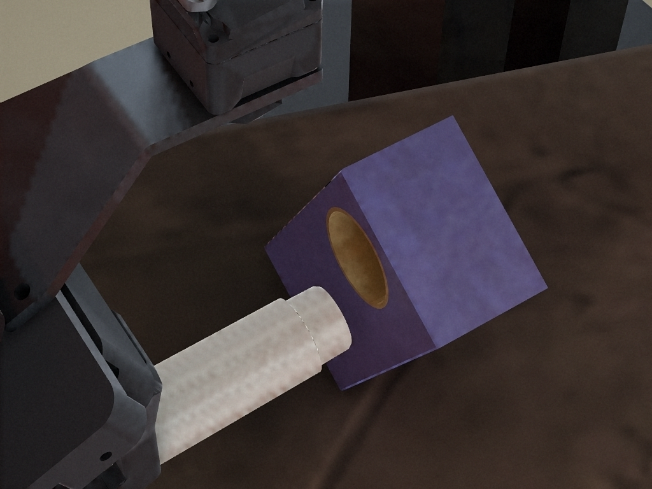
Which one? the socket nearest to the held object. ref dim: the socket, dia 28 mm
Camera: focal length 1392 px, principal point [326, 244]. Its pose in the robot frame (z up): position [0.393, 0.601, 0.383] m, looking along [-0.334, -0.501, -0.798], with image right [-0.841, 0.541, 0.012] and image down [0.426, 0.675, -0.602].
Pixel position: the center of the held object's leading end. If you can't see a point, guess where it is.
[333, 316]
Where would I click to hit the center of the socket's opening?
[356, 258]
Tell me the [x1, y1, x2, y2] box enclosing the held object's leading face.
[314, 284, 352, 347]
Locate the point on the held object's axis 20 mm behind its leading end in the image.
[268, 352]
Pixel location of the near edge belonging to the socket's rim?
[372, 248]
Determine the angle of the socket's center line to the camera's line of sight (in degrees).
70°
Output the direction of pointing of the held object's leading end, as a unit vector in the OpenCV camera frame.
[0.84, -0.46, 0.28]
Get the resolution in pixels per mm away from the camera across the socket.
1.3
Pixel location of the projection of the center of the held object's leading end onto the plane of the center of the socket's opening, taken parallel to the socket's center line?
[382, 290]
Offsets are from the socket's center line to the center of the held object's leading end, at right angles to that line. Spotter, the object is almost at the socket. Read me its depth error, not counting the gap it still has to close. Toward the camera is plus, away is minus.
+6 mm
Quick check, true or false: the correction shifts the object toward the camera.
False
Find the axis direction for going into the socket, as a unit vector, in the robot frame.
[-1.00, 0.00, 0.00]
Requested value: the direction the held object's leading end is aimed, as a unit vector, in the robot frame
[-1.00, 0.01, 0.06]
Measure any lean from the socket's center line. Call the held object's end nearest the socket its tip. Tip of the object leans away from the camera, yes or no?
No
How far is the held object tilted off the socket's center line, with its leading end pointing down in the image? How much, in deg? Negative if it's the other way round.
-1
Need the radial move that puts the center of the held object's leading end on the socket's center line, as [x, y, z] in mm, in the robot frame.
[0.0, -12.5, 0.3]
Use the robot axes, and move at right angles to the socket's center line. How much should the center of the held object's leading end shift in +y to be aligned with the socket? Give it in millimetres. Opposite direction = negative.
-12
